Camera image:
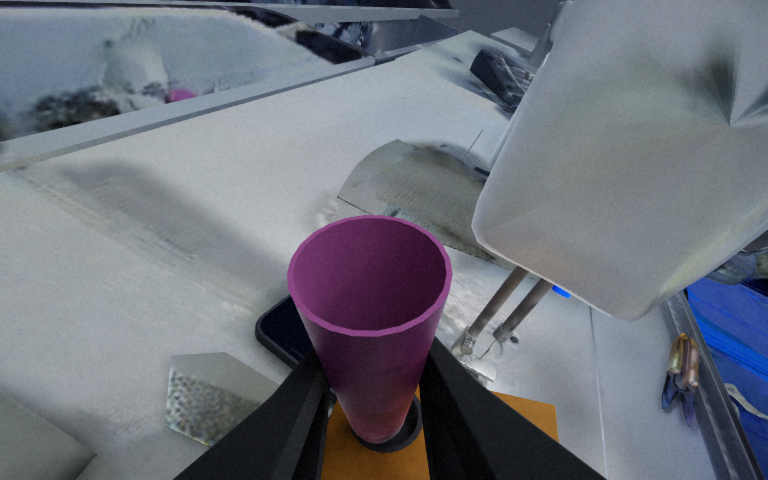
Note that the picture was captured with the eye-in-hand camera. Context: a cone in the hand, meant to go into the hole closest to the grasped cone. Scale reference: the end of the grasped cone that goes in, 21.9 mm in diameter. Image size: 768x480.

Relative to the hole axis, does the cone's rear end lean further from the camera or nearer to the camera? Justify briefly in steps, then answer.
If it were straight, the cone would be seen about 30° from end-on
It's seen about 21° from end-on
Its rear end leans 30 - 21 = 9° nearer to the camera, so its leading end points further from the camera
Answer: nearer

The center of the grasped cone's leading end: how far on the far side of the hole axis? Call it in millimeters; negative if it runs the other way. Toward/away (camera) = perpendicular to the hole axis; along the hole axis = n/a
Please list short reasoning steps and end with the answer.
Leading end at (377, 419), hole at (386, 414)
Gap along the axis ≈ 4.5 mm
Pushed straight in, it lands at (377, 425)
Its miss has a component of 10.9 px nearer to the camera
Scale that way ≈ 2.46 px/mm
Offset = 10.9 / 2.46 = 4.4 mm
Answer: -4.4
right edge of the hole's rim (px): (418, 411)
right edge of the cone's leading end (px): (400, 417)
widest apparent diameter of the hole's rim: 64 px
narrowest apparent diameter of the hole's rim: 61 px
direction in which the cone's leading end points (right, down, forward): [0.00, 0.74, 0.68]
